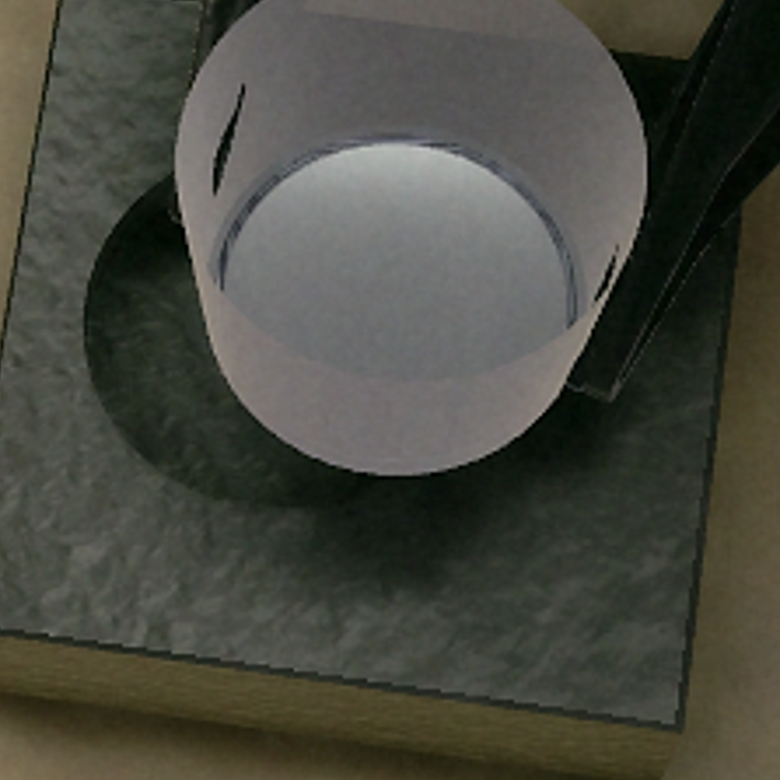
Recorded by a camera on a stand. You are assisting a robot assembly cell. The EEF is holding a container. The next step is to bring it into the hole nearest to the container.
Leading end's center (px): (394, 300)
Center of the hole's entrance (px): (275, 324)
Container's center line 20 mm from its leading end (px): (401, 243)
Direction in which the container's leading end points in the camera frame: [0.04, 0.35, 0.94]
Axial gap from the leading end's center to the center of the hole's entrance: 18.8 mm
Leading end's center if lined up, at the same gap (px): (278, 278)
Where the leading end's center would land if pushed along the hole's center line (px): (388, 345)

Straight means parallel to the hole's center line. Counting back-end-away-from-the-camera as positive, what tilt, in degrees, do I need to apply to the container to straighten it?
-3 degrees

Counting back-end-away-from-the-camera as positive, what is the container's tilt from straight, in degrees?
3 degrees

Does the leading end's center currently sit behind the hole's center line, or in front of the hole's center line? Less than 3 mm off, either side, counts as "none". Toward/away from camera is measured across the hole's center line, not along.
none

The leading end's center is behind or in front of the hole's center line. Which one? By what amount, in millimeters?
In front, 1.8 mm
